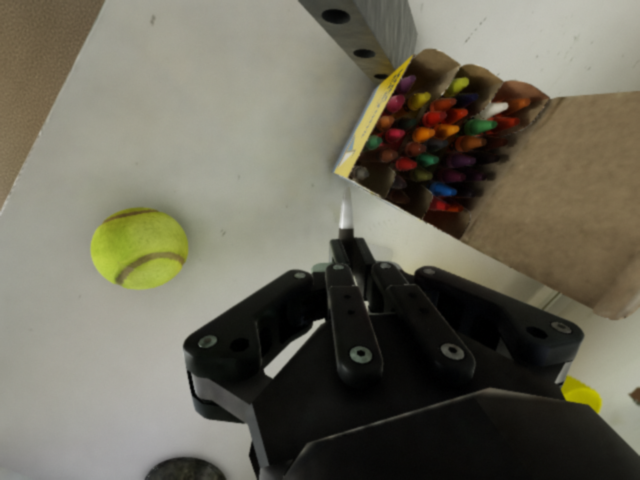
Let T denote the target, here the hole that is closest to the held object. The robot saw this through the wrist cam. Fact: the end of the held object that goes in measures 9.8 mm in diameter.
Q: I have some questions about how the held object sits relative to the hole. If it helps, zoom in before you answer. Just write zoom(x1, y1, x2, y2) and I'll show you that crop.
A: zoom(180, 0, 500, 320)
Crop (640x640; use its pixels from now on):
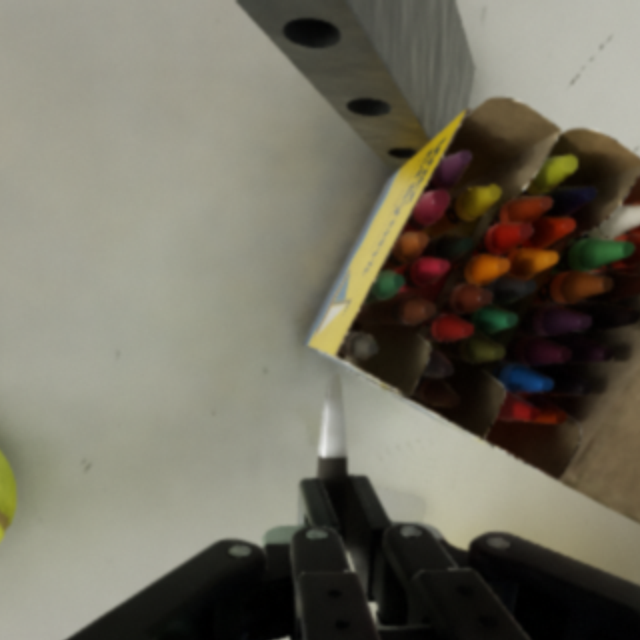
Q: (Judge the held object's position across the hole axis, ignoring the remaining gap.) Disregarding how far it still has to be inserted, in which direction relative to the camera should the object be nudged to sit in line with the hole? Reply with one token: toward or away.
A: away
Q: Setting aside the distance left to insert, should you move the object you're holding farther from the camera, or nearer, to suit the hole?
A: Farther
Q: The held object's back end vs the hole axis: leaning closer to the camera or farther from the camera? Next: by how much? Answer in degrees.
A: 7 deg closer
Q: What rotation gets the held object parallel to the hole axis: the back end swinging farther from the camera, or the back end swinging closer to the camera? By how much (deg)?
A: 7 deg farther
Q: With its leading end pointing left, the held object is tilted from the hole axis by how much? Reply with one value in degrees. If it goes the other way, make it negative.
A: +7
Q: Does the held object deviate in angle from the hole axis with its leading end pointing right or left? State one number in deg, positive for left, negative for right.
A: +7
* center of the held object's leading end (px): (334, 374)
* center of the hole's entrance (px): (368, 107)
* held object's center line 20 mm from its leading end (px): (333, 440)
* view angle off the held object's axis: 88 deg
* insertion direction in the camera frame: [0.11, -0.96, -0.26]
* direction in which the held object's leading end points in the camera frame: [0.00, -0.99, -0.14]
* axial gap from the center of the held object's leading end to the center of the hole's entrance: 72.5 mm
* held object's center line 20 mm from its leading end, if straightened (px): (325, 439)
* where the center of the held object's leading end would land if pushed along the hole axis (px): (369, 100)
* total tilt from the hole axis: 9 deg
